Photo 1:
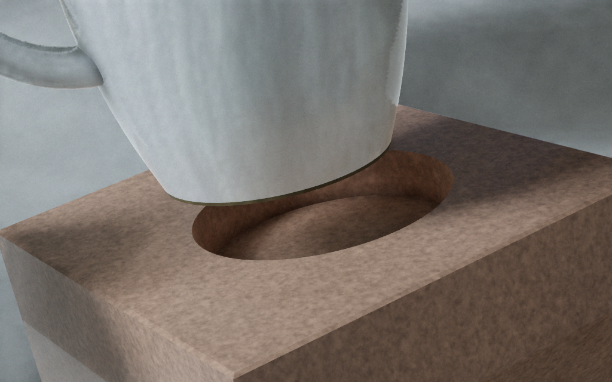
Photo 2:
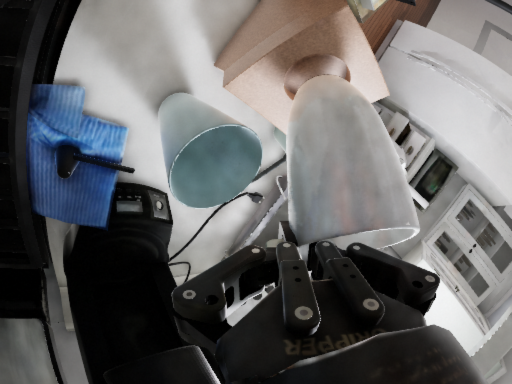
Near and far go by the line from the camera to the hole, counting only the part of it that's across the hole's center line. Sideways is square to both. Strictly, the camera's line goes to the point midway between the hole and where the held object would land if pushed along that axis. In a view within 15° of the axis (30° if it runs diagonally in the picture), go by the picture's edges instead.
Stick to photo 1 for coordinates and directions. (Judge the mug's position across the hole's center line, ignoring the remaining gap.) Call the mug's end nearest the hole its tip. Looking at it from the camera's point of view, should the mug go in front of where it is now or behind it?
behind
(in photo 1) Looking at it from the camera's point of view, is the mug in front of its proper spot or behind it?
front
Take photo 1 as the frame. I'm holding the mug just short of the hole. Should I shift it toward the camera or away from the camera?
I should shift it away from the camera.
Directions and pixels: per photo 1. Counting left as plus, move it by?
-9.0 mm
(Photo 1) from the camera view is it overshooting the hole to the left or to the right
to the left
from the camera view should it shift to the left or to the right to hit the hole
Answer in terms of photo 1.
to the right
